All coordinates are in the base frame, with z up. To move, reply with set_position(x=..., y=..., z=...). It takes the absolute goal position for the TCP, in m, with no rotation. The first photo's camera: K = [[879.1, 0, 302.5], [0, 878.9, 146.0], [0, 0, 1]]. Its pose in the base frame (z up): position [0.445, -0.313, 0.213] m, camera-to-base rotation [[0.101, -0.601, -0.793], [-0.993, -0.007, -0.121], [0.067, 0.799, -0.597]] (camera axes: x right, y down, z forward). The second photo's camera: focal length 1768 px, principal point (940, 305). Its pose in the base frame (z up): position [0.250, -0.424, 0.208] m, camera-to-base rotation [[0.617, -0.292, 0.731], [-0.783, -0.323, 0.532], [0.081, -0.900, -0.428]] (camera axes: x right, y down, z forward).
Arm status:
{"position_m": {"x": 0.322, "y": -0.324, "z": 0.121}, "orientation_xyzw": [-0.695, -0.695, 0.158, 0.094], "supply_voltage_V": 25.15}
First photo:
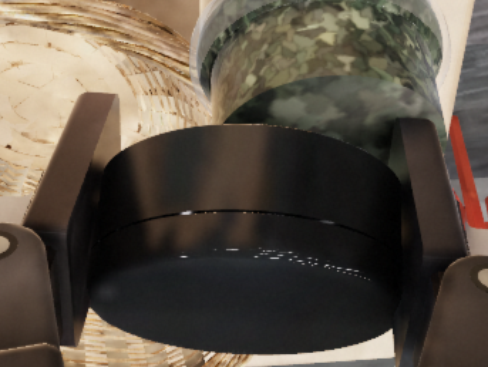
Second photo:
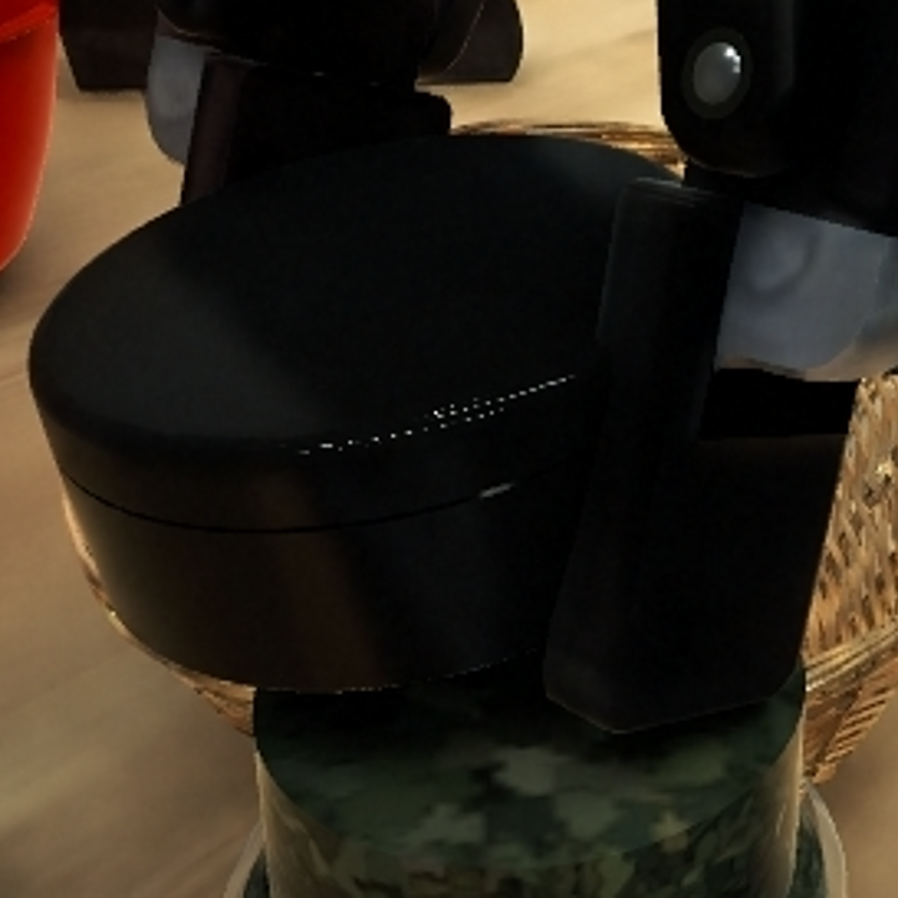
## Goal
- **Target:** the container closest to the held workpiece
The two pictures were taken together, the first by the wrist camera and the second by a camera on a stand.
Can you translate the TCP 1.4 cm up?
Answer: set_position(x=0.322, y=-0.324, z=0.135)
